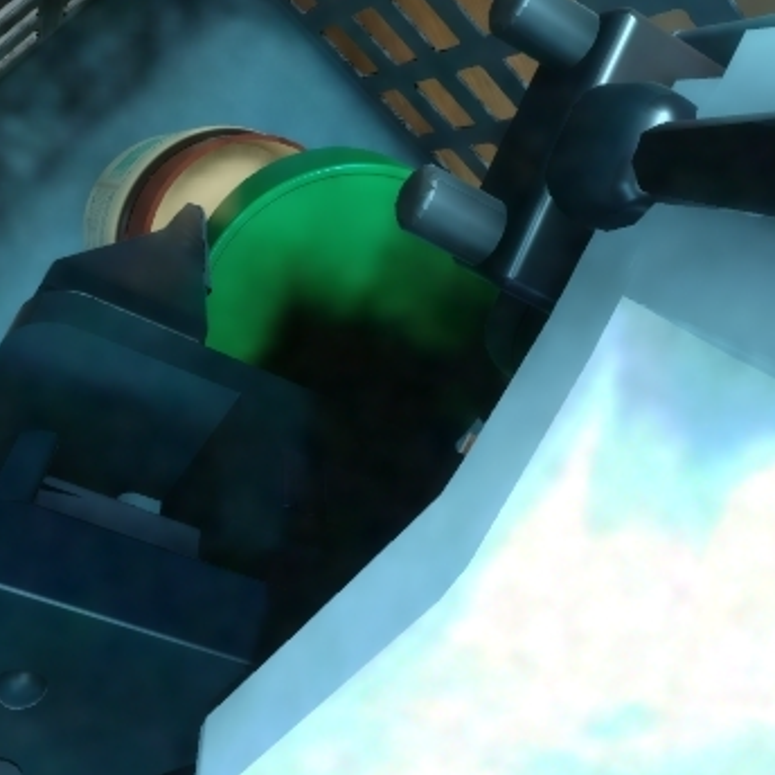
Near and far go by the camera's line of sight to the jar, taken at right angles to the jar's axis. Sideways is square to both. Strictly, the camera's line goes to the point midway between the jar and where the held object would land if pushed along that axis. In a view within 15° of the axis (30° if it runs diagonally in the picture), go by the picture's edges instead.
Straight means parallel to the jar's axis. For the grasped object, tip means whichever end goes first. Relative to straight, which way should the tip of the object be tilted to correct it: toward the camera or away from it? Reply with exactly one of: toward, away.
toward

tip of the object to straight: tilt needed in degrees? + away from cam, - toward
-12°

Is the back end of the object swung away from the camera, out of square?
No

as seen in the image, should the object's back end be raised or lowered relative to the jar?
it should be raised.

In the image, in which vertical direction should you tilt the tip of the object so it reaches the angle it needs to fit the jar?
Down

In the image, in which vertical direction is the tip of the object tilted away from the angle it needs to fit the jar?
Up

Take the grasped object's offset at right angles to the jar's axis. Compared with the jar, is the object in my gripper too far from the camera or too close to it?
It's too far from the camera.

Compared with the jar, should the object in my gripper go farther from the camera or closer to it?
It should go closer to the camera.

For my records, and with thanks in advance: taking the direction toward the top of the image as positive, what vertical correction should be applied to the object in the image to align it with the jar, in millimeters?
+4 mm

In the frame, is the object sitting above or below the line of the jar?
Below

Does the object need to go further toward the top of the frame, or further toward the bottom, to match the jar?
Further toward the top
